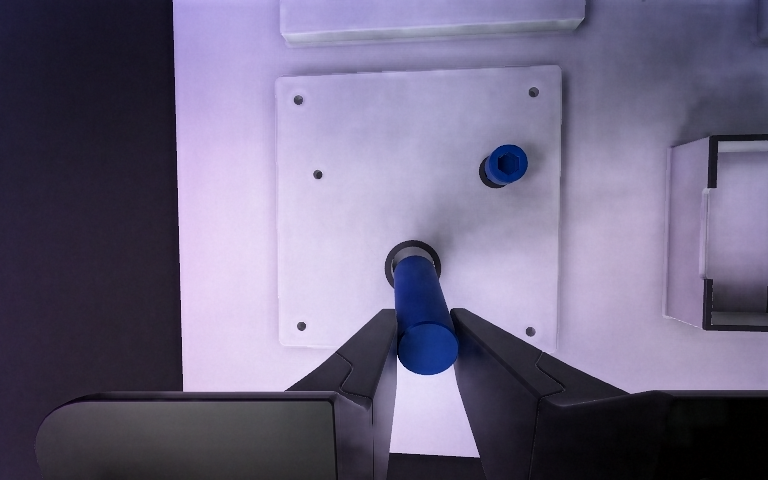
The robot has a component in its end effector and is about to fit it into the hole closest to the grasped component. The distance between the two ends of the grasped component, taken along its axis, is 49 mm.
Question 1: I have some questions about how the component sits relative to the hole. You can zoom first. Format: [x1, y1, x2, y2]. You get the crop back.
[330, 190, 510, 370]
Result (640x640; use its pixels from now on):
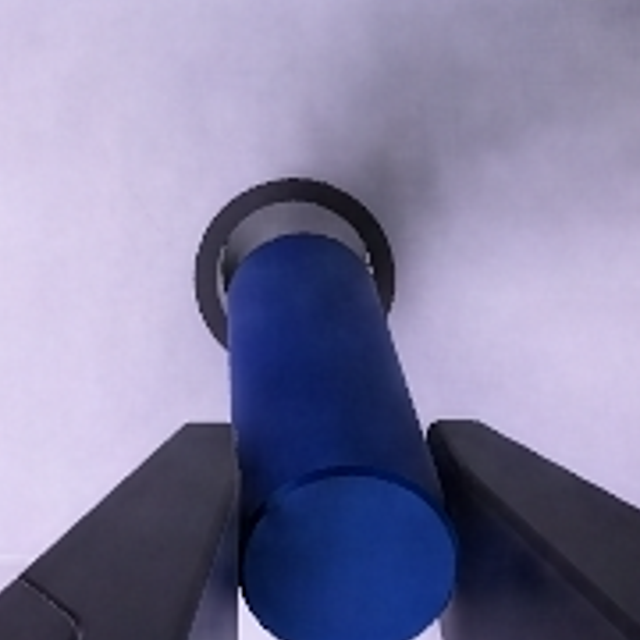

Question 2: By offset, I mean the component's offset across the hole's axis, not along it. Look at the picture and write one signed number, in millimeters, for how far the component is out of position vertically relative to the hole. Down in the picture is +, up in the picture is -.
+2.0 mm

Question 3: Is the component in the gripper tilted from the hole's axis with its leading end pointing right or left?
left

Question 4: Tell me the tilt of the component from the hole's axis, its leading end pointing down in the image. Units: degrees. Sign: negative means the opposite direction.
-14.8

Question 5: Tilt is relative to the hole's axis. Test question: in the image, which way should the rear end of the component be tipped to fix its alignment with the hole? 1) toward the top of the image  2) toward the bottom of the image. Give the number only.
1

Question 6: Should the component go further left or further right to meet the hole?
left

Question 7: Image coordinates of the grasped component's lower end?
[301, 301]

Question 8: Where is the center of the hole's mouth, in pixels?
[294, 278]

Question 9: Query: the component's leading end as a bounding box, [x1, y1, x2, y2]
[226, 231, 375, 369]

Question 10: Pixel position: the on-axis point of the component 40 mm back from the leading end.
[336, 500]

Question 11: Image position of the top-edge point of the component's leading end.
[303, 231]

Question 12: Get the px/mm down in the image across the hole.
9.0

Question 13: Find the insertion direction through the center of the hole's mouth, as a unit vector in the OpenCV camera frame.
[0.09, -0.04, 0.99]

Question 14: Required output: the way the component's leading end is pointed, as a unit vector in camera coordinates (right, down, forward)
[0.01, -0.30, 0.95]

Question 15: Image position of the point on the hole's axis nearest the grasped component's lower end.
[293, 282]

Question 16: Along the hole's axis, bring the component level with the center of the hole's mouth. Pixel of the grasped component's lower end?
[301, 296]
